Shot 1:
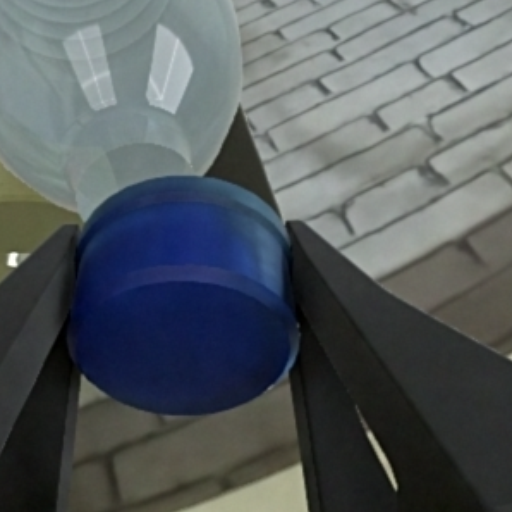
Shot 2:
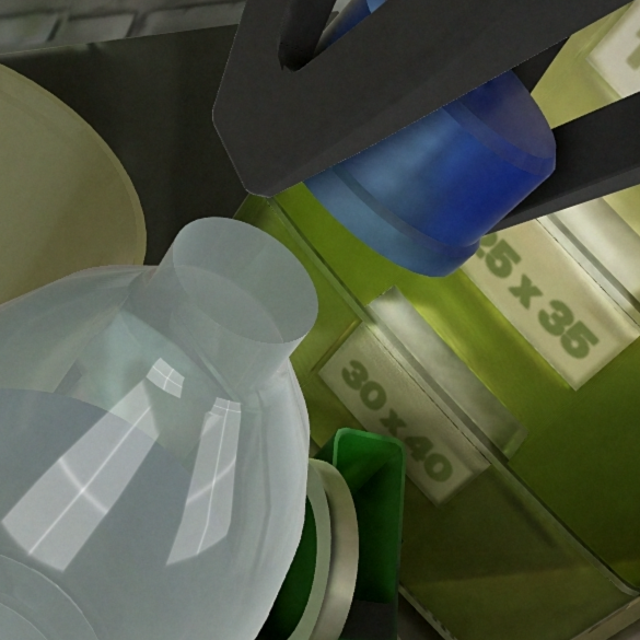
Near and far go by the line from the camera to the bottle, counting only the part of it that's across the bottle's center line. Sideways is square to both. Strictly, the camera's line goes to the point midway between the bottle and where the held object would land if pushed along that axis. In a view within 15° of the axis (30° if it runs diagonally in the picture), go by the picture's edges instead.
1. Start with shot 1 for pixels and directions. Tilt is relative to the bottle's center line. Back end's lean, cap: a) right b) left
b

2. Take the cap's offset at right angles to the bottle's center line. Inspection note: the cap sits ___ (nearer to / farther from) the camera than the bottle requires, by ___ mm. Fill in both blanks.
Nearer to, 8.9 mm

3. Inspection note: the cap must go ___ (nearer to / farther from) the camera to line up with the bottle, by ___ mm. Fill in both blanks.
Farther from, 8.9 mm

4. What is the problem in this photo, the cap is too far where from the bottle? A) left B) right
B

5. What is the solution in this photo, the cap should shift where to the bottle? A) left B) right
A

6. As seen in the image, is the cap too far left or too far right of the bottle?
Too far right
